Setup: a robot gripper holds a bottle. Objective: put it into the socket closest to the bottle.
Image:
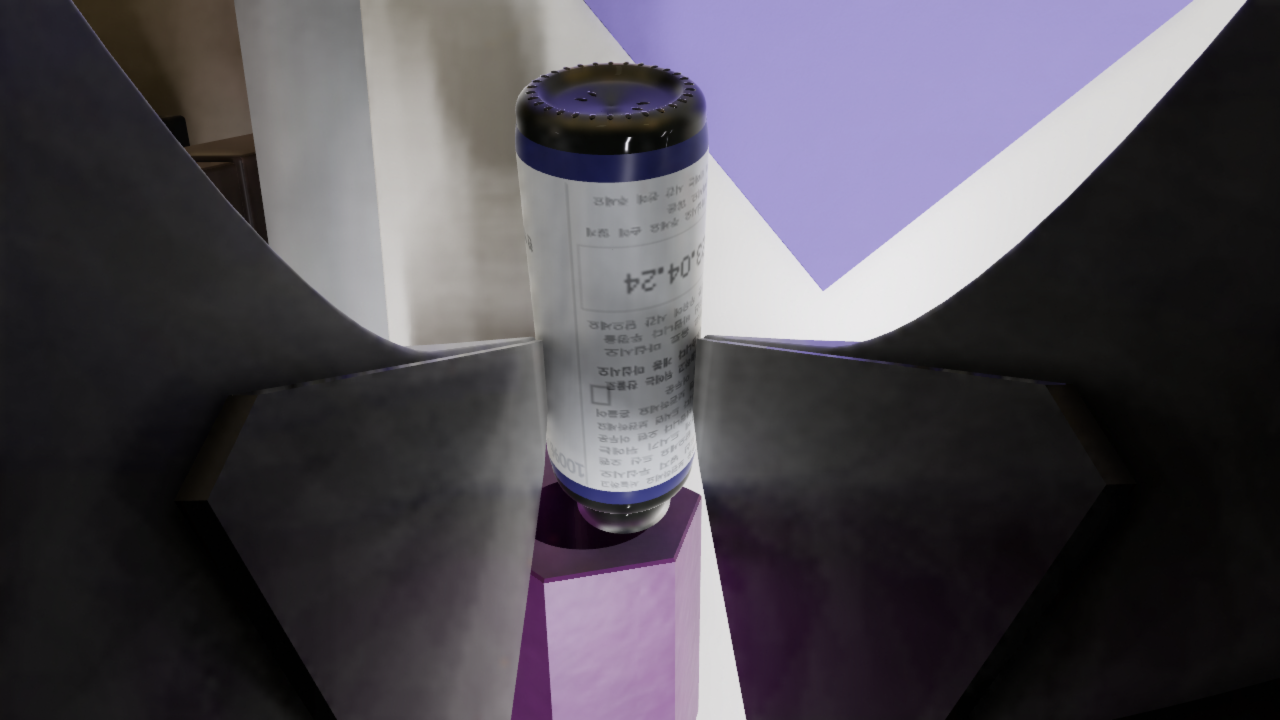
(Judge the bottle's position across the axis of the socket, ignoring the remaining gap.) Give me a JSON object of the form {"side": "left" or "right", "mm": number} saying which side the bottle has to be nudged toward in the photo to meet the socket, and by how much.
{"side": "left", "mm": 6.5}
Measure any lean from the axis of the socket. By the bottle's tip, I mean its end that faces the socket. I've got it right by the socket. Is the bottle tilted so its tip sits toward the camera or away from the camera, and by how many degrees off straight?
Tip away from the camera, 16°
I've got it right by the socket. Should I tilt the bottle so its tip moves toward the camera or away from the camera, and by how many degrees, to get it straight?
Tip toward the camera, 16°
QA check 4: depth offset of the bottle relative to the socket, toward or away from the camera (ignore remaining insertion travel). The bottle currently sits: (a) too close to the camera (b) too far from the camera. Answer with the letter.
a
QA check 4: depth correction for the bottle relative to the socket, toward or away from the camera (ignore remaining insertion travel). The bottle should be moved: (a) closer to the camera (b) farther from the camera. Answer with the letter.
b
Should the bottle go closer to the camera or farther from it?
Farther
